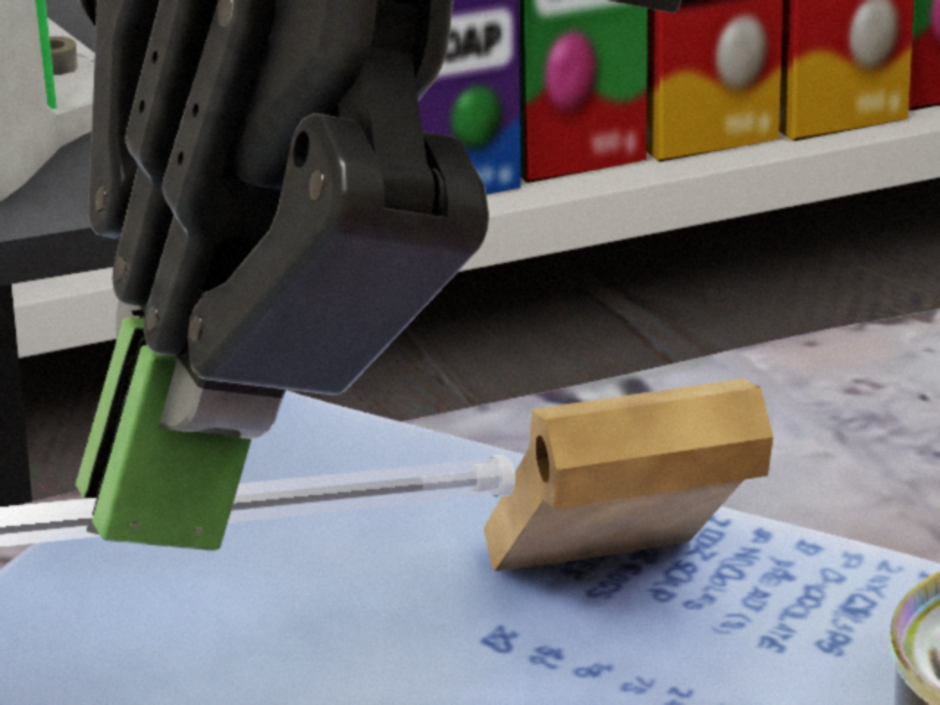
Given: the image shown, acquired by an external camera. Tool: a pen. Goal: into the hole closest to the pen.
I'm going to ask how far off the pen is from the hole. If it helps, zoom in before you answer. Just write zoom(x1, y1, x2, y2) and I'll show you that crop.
zoom(350, 340, 610, 600)
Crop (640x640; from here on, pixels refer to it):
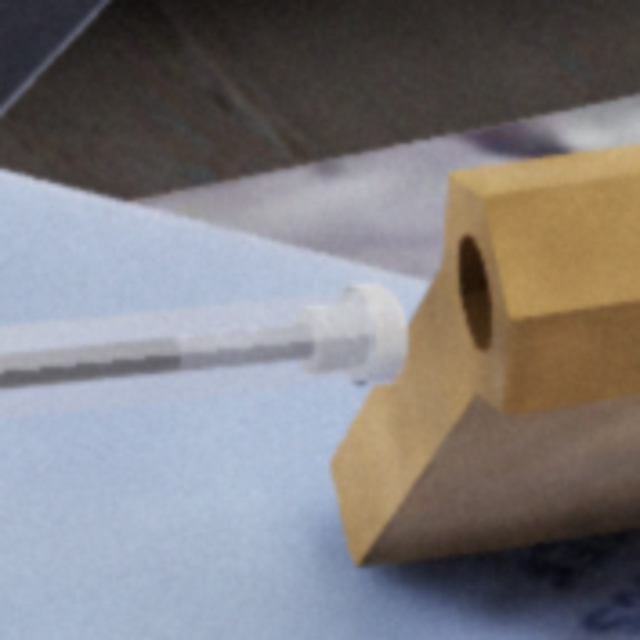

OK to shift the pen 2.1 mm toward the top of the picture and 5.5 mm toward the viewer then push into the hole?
Not yet. That move goes the wrong way. Swing the pen's tail end 3 deg toward the bottom of the picture and 10 deg away from the viewer, pivoting on its leading end. Shift the pen 2.1 mm toward the top of the picture and 5.5 mm away from the viewer. Then guide it straight in.

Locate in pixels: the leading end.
(391, 332)

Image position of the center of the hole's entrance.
(475, 293)

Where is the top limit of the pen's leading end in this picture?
(385, 282)

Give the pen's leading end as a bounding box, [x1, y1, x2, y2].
[370, 282, 411, 383]

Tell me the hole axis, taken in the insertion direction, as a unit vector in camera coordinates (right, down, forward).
[0.97, -0.14, 0.22]

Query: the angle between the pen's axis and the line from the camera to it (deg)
67 deg
